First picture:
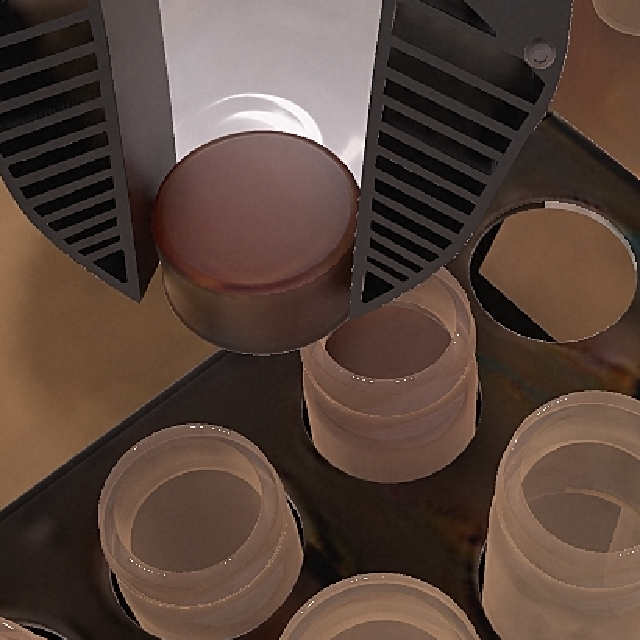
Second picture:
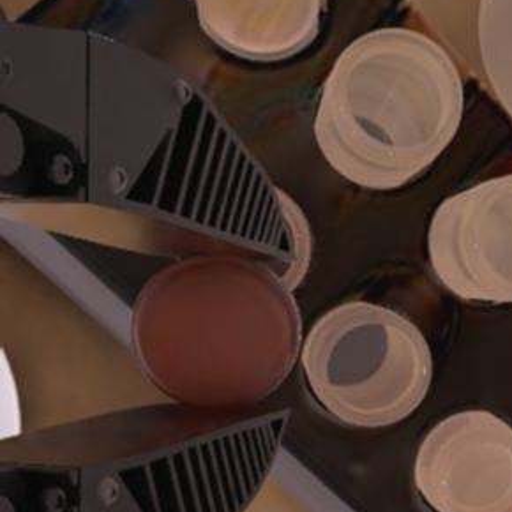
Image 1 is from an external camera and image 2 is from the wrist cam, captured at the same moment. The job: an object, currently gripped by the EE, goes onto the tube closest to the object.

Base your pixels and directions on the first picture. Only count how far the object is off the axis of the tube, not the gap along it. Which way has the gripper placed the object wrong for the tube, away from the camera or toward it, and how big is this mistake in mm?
Away from the camera, 7 mm.
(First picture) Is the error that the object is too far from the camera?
Yes
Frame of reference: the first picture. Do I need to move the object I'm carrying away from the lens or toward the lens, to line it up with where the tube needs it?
I need to move it toward the lens.
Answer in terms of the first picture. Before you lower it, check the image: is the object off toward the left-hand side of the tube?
Yes
